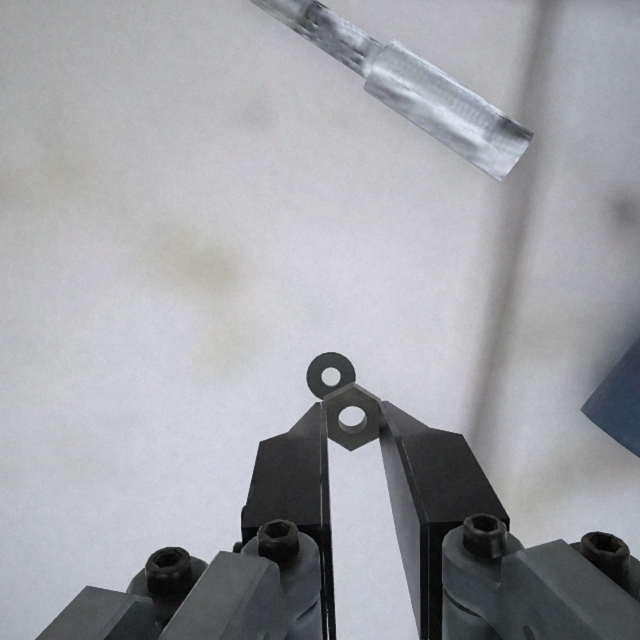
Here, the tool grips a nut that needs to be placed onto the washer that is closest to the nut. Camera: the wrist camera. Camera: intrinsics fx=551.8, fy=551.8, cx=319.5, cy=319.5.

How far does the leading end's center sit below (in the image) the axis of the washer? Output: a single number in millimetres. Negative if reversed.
8.2
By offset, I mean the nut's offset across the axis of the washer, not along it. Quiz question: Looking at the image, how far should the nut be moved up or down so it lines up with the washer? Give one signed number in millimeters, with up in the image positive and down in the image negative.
+8.2 mm
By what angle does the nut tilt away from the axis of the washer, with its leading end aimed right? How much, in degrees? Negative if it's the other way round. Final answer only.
-1
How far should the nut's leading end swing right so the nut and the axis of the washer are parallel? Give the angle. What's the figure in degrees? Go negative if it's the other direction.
1
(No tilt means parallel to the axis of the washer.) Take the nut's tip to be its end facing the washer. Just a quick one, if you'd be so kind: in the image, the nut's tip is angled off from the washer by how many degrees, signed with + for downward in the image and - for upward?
-10°
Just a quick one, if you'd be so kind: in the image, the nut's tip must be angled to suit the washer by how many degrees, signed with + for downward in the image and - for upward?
+10°
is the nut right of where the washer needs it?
yes
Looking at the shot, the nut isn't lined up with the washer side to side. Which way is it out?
Right
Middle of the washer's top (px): (330, 377)
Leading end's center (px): (351, 412)
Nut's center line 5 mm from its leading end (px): (352, 418)
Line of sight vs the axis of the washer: 5°
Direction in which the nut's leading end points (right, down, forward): [0.00, -0.15, 0.99]
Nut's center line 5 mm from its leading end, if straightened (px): (351, 415)
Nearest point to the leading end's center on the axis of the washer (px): (330, 379)
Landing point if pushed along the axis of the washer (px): (350, 408)
